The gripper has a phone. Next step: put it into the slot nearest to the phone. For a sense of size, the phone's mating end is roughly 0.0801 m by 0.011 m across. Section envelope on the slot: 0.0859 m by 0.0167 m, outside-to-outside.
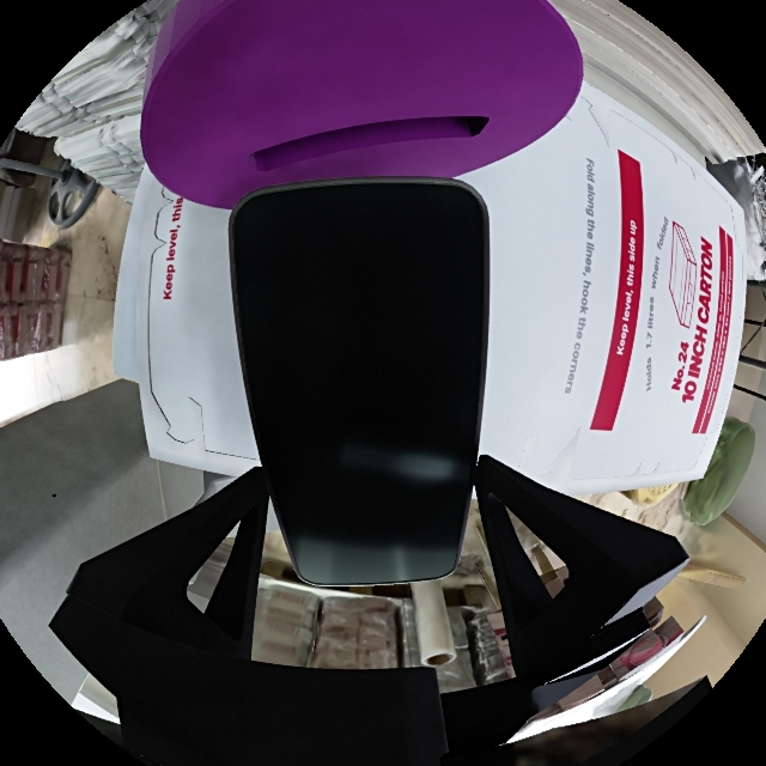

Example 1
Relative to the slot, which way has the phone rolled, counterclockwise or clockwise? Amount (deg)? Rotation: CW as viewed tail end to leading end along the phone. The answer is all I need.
counterclockwise, 1°

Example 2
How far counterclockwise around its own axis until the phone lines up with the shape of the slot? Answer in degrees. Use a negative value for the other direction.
-1

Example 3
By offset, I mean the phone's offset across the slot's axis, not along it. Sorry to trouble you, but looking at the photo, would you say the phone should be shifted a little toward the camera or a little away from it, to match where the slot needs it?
away

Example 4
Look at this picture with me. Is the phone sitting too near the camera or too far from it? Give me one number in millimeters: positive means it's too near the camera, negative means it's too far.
+11.4 mm

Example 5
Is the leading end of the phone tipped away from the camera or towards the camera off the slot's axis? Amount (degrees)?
towards, 4°

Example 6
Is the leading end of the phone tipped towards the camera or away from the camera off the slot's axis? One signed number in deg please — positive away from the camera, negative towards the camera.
-4

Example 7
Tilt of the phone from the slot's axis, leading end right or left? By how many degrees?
right, 11°

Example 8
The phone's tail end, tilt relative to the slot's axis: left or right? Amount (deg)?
left, 11°

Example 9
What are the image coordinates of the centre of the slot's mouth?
(371, 135)

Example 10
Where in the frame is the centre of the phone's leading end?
(356, 179)

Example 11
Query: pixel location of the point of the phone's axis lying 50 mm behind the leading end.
(362, 338)

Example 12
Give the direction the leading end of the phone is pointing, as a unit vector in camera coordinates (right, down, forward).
[-0.03, -0.94, -0.33]

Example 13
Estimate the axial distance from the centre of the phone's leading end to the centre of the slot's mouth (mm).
21.6 mm

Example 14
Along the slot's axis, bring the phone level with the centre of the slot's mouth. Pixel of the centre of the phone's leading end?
(343, 125)
